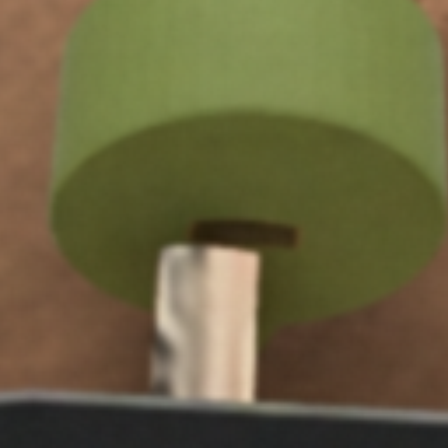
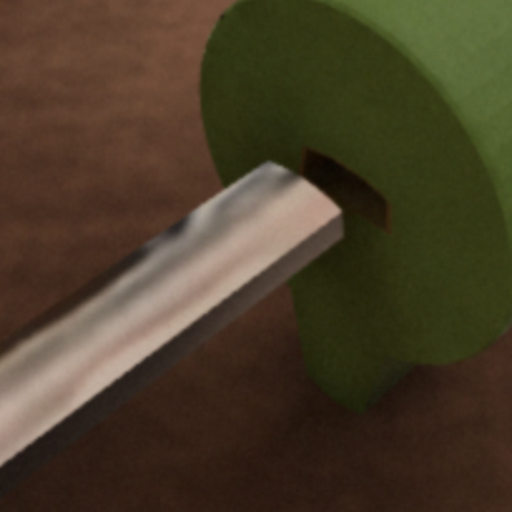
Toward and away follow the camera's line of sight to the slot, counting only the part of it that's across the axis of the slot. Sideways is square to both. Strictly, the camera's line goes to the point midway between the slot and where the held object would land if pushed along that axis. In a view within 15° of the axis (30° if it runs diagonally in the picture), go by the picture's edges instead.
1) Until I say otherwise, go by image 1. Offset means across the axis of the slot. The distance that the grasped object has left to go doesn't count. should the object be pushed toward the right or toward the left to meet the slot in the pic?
toward the right

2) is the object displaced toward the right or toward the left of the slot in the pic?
toward the left

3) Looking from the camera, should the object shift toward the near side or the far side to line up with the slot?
Near side
